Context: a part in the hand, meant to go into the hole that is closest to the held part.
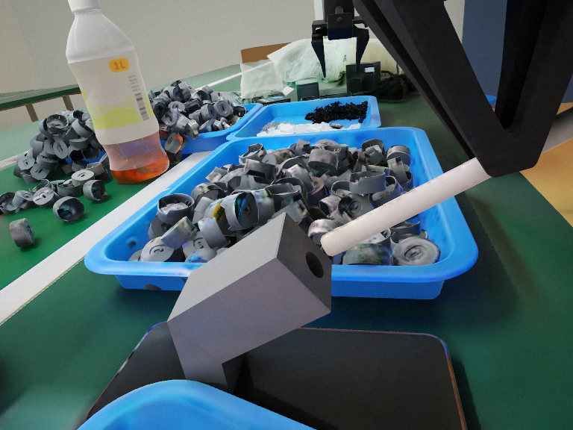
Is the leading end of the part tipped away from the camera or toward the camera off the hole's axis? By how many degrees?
12° toward

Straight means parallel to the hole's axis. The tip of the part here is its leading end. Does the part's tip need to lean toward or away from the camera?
It needs to lean away from the camera.

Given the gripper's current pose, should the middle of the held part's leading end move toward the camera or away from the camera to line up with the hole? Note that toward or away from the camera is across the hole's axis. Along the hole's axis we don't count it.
toward

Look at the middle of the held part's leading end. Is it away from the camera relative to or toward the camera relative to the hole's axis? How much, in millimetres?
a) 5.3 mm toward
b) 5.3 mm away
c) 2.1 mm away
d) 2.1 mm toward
b

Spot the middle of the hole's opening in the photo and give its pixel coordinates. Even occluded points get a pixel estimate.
(314, 264)

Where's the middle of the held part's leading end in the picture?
(324, 247)

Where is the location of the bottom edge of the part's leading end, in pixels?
(329, 257)

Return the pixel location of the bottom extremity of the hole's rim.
(322, 277)

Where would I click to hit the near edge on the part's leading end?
(322, 248)

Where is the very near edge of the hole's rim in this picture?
(309, 268)

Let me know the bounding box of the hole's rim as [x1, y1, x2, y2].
[305, 251, 323, 278]

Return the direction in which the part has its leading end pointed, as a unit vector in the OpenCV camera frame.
[-0.85, 0.46, 0.23]

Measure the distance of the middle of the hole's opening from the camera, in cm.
14.4 cm

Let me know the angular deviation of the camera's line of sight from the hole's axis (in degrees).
65

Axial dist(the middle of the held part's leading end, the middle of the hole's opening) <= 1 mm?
no

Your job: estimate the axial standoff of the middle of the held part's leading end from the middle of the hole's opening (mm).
4.8

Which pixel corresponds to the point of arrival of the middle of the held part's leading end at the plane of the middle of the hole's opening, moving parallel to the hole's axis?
(314, 252)

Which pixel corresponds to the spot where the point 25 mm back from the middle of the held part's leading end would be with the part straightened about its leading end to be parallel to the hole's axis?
(380, 216)
